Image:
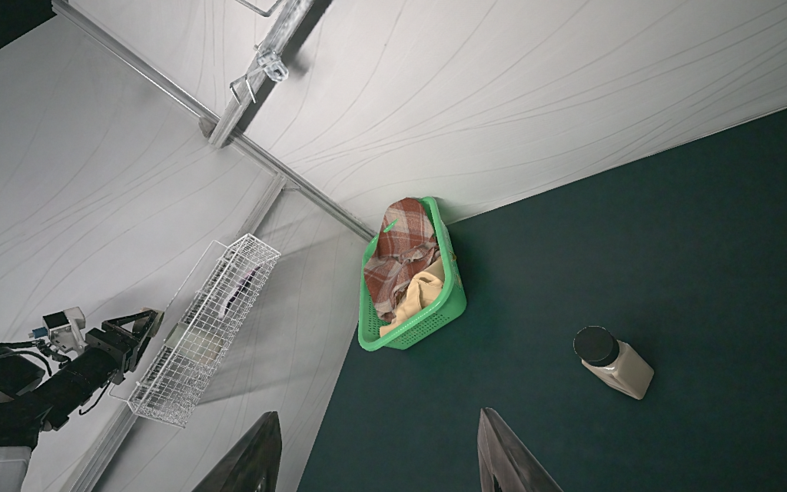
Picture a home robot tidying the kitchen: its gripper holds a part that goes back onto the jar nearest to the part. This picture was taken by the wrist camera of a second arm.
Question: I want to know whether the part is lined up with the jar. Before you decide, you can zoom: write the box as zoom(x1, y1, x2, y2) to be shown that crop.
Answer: zoom(100, 290, 200, 390)
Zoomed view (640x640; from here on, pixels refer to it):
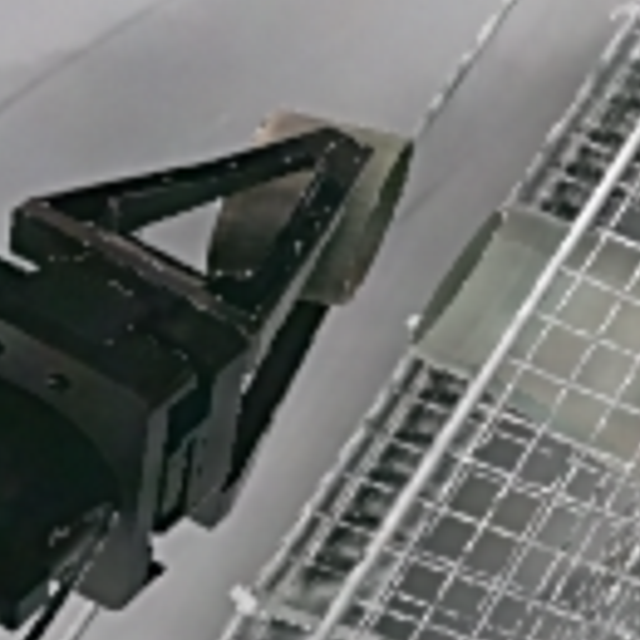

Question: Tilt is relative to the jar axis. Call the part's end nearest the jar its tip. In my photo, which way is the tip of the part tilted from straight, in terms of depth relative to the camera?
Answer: Toward the camera

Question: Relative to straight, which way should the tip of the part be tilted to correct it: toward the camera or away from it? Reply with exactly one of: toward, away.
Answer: away

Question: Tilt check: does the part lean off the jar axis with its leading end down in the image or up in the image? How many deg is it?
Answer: 12 deg up

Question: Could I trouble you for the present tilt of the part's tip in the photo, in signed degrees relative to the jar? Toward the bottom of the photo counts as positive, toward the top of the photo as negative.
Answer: -12°

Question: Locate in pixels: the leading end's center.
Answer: (379, 220)

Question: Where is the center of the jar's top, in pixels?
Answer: (456, 274)

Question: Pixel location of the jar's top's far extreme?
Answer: (448, 271)

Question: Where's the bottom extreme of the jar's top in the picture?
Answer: (406, 351)

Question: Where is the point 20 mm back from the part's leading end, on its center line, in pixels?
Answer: (301, 205)

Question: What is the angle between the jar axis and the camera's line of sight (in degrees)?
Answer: 84

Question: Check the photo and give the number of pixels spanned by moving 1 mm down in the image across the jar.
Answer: 3.9

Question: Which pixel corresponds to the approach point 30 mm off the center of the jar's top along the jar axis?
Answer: (351, 230)

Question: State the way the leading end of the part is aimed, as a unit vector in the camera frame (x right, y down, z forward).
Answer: [0.87, 0.30, 0.38]

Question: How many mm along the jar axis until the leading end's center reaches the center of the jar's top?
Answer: 24.6 mm

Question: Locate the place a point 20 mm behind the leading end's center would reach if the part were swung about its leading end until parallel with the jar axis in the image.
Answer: (308, 190)

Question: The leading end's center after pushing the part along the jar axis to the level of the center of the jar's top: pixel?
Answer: (464, 255)
